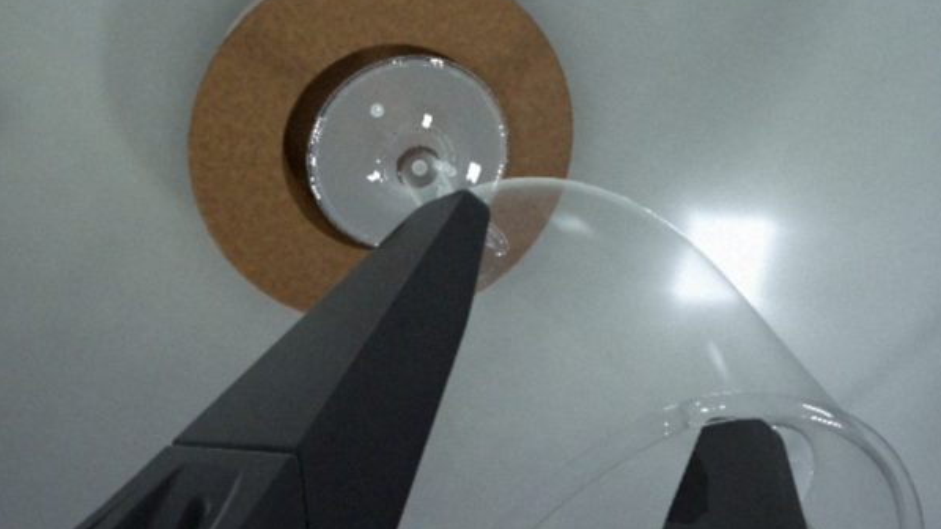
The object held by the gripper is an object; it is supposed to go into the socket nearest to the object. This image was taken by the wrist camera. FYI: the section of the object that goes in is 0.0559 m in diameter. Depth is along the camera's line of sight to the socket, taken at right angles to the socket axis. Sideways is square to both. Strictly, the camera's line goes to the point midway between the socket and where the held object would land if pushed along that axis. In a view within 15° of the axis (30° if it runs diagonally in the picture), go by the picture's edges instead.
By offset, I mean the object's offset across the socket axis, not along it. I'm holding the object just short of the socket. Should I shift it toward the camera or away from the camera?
I should shift it toward the camera.

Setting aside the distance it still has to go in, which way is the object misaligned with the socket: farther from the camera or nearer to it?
Farther

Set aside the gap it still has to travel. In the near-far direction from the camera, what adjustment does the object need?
Move it nearer the camera.

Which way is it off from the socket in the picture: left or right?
Right
